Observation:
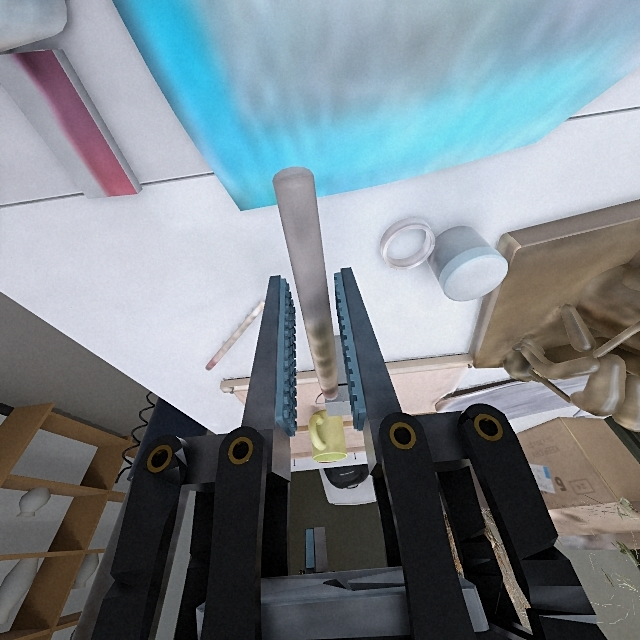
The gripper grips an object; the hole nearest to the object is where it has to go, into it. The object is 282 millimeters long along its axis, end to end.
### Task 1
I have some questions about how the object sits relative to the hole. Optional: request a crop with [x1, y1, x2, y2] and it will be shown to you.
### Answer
[260, 310, 400, 450]
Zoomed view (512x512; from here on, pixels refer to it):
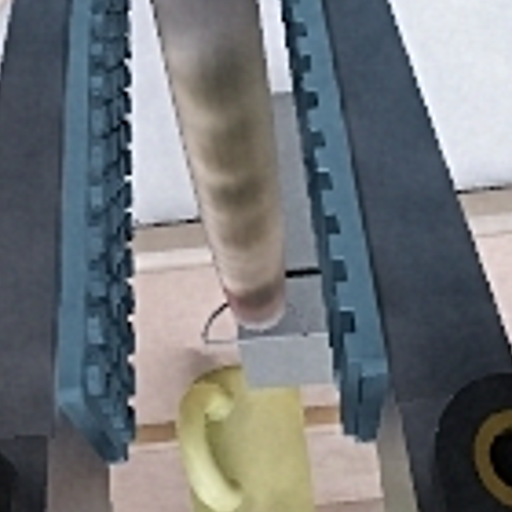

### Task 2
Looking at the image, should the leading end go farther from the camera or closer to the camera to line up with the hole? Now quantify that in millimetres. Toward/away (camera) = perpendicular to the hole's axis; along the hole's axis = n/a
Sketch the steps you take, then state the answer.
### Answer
Leading end at [257, 339], hole at [311, 271]
Gap along the axis ≈ 1.4 mm
Pushed straight in, it lands at [258, 341]
Its miss has a component of 63.6 px closer to the camera
Scale that way ≈ 2.71 px/mm
Offset = 63.6 / 2.71 = 23.5 mm
So: 23.5 mm farther

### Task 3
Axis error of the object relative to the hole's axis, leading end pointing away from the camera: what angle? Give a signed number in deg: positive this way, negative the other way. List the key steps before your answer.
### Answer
If it were straight, the object would be seen about 23° from end-on
It's seen about 12° from end-on
Its rear end leans 23 - 12 = 11° closer to the camera, so its leading end points farther from the camera
So: 11

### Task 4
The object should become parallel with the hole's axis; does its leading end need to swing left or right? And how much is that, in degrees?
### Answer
1 degree right
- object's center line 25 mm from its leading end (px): [254, 322]
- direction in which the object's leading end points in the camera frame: [0.08, 0.50, 0.86]
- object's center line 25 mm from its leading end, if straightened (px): [252, 308]
